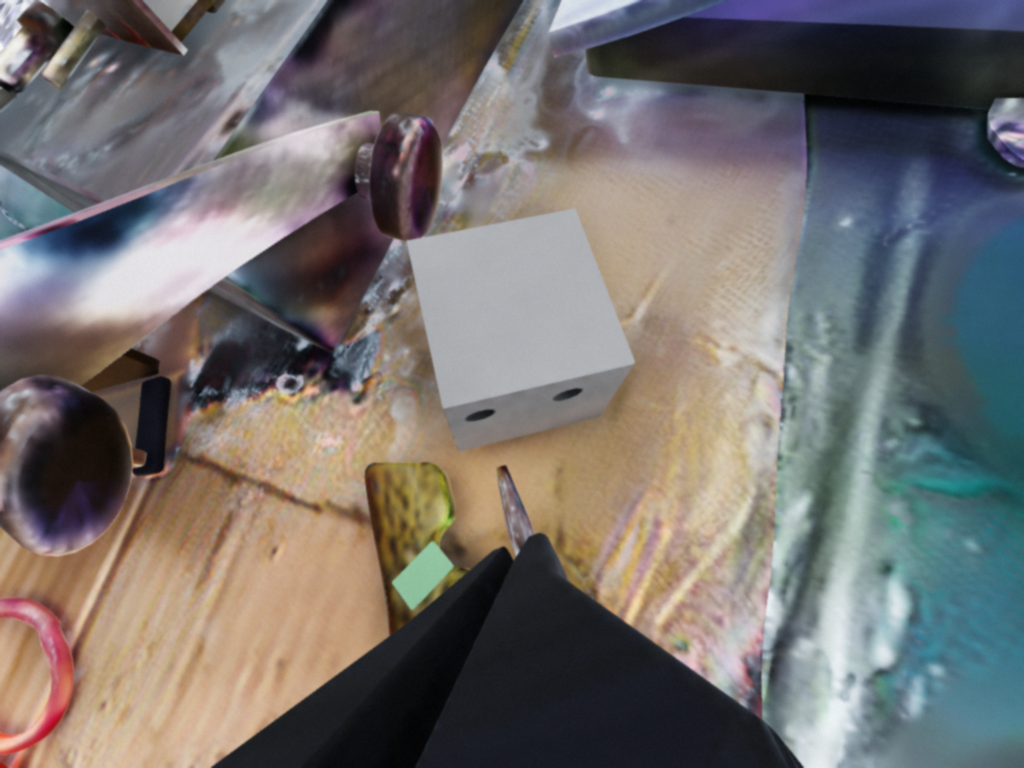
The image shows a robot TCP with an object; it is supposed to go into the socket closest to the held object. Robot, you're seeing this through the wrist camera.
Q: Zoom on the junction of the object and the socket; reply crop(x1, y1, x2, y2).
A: crop(370, 340, 600, 570)
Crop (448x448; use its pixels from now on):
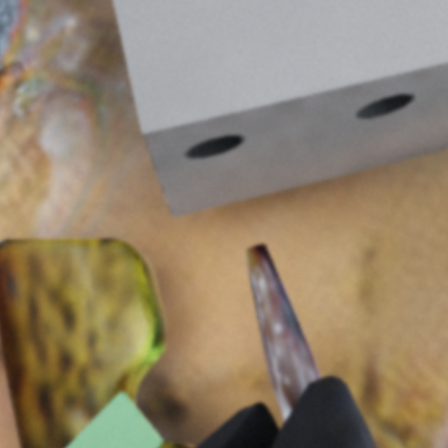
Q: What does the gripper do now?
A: Tilt the object's back end 3° left and 7° away from the camera, pivoting on its leading end. Move the object 2 mm left and 2 mm away from the camera. Then slide it straight in.
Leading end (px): (254, 247)
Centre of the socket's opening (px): (214, 147)
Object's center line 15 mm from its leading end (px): (292, 371)
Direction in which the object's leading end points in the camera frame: [-0.29, -0.83, 0.47]
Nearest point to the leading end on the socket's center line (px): (241, 254)
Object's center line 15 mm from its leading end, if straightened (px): (287, 375)
